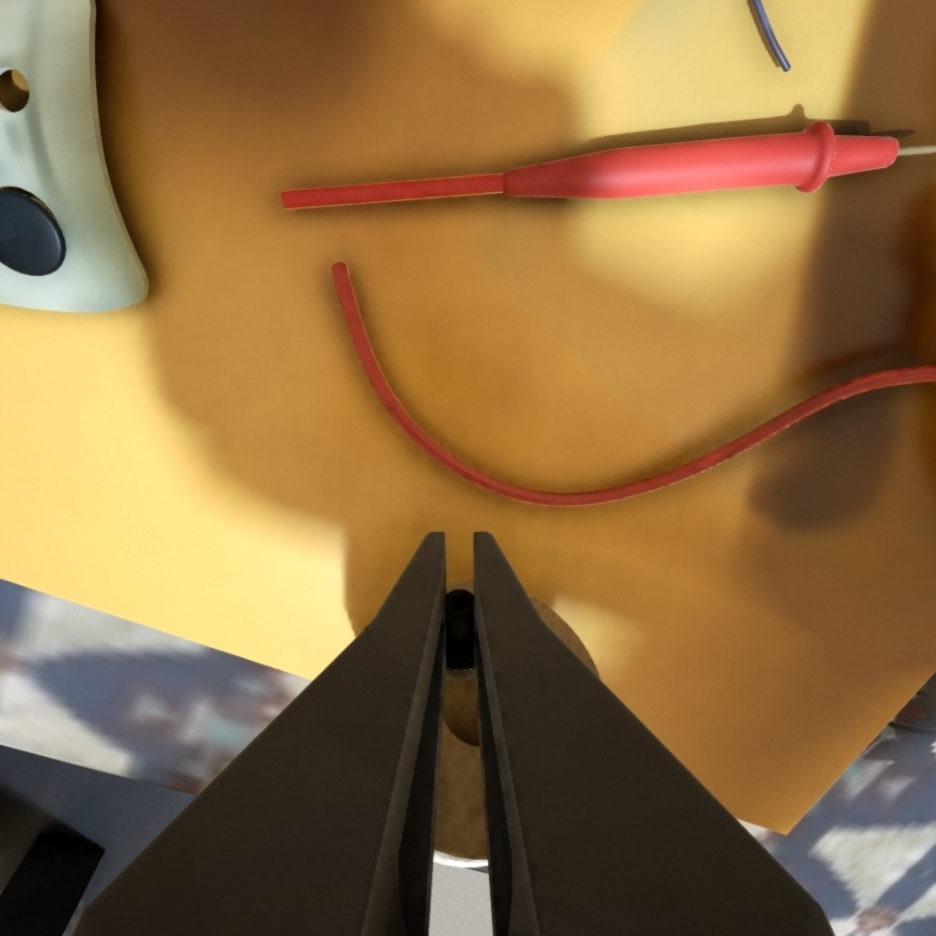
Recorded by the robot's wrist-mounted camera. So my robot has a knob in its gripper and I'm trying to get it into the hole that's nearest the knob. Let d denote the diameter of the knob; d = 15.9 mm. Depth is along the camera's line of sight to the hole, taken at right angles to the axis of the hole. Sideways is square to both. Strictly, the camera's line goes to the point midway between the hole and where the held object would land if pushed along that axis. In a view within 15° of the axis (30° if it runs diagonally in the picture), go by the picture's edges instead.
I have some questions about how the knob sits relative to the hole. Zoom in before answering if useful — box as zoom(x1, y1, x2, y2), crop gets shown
zoom(360, 560, 590, 790)
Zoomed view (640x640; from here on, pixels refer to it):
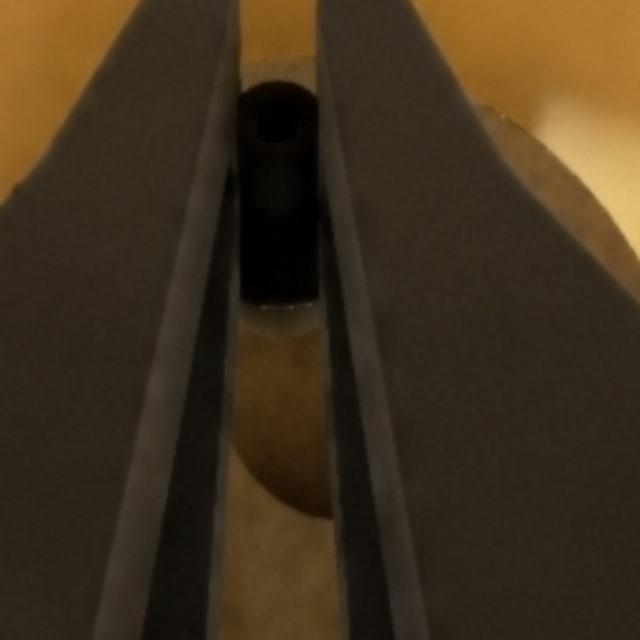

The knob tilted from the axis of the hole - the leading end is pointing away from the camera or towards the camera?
towards

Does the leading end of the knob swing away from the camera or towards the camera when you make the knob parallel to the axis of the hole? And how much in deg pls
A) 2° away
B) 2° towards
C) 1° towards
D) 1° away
A

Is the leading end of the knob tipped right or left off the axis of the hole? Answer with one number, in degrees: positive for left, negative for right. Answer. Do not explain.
-12

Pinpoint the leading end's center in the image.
[281, 272]

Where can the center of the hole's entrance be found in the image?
[338, 392]

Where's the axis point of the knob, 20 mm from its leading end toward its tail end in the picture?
[277, 128]

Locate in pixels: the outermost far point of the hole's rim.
[390, 290]

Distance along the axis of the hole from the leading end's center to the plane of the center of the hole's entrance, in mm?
23 mm

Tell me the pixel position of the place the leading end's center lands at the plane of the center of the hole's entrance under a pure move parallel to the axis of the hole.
[241, 364]
